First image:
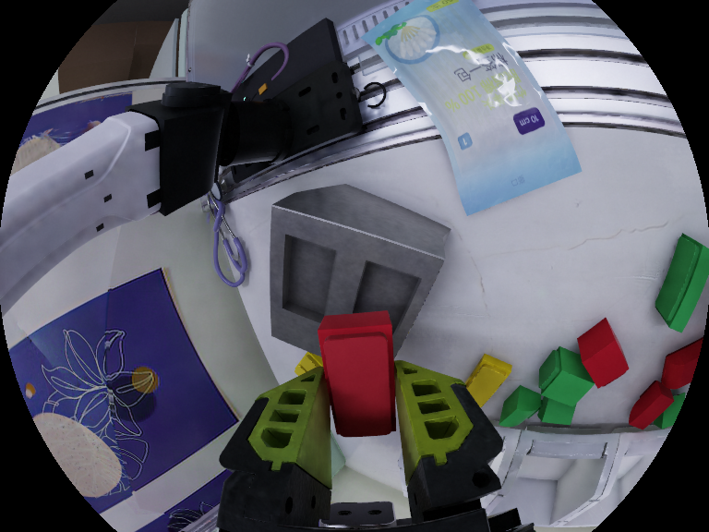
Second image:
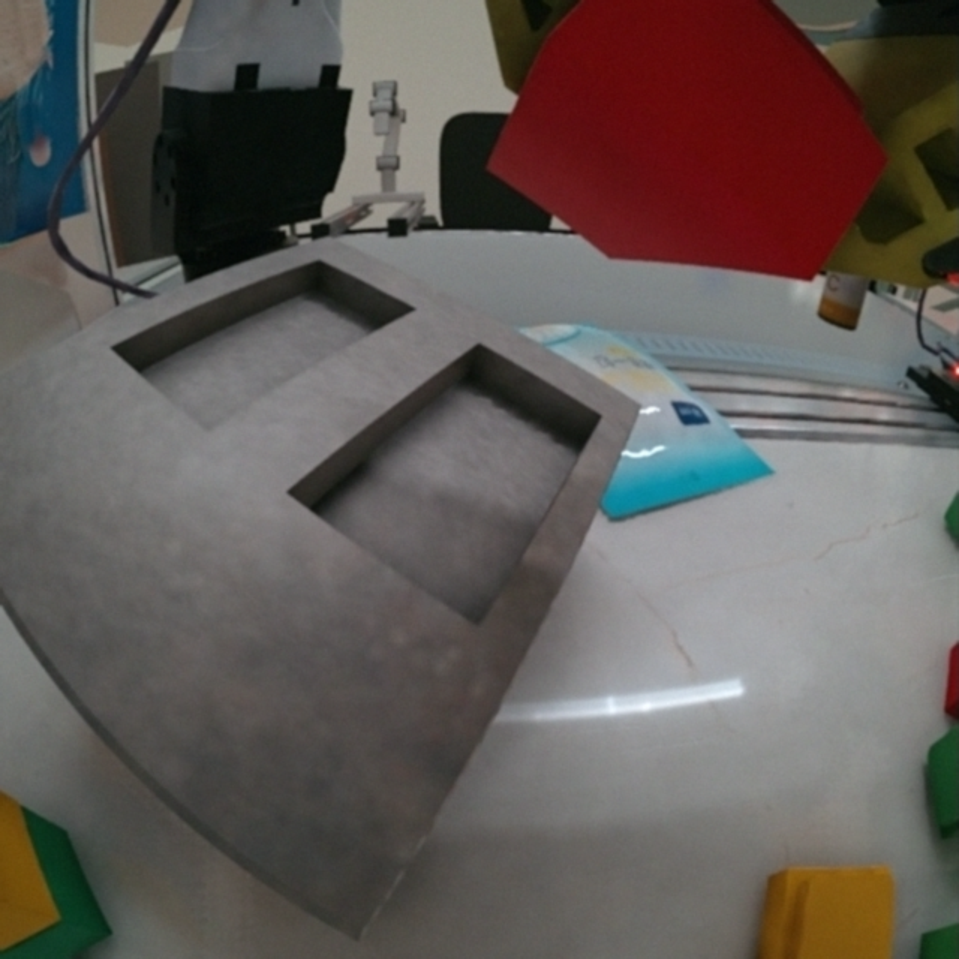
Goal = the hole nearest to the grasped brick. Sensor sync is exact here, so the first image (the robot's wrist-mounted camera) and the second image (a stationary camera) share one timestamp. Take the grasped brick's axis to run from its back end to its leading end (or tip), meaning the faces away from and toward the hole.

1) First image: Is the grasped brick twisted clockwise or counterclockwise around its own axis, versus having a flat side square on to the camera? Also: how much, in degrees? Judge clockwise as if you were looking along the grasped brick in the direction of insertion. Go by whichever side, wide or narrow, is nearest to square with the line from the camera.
Counterclockwise, 6.4 degrees
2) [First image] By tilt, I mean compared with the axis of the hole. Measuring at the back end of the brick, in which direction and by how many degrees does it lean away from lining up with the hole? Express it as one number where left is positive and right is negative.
-8.2°
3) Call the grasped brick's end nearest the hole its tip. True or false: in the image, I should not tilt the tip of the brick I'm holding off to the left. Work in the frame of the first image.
True
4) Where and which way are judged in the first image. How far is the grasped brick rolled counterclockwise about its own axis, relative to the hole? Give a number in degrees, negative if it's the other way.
21.5
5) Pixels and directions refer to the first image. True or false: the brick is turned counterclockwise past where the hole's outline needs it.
True
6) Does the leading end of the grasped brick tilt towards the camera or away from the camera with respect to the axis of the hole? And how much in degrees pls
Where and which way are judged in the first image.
Away, 25.0 degrees
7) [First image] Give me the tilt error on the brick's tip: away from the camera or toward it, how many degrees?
Away from the camera, 25.0°
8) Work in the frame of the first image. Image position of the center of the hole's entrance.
(379, 309)
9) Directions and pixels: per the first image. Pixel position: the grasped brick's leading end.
(361, 368)
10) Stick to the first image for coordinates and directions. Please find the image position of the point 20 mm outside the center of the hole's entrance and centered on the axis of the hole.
(373, 329)
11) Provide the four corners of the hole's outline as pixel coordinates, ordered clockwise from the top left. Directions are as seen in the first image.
(365, 259), (422, 278), (389, 347), (345, 332)
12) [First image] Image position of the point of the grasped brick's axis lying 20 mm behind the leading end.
(361, 389)
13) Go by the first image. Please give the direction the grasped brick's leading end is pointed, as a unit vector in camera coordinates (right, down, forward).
[0.04, -0.13, 0.99]
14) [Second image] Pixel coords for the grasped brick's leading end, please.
(594, 195)
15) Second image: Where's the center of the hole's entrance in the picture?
(479, 444)
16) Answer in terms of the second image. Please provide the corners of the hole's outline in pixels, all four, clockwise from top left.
(284, 492), (478, 342), (603, 415), (480, 627)
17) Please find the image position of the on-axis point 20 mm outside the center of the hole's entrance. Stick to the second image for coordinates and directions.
(516, 361)
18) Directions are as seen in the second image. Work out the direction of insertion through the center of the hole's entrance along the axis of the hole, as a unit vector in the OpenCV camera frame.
[-0.32, 0.66, 0.69]
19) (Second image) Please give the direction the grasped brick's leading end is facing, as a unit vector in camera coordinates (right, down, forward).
[-0.57, 0.75, 0.33]
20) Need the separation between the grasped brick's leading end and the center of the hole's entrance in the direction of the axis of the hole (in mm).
51 mm
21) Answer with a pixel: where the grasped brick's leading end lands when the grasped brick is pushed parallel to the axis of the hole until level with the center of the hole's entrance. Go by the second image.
(480, 444)
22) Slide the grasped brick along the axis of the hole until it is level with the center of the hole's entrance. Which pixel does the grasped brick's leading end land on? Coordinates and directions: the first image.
(379, 309)
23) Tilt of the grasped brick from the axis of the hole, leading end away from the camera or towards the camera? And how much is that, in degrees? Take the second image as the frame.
Towards, 23.6 degrees
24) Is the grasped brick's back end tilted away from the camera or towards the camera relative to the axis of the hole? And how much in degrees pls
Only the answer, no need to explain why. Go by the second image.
Away, 23.6 degrees
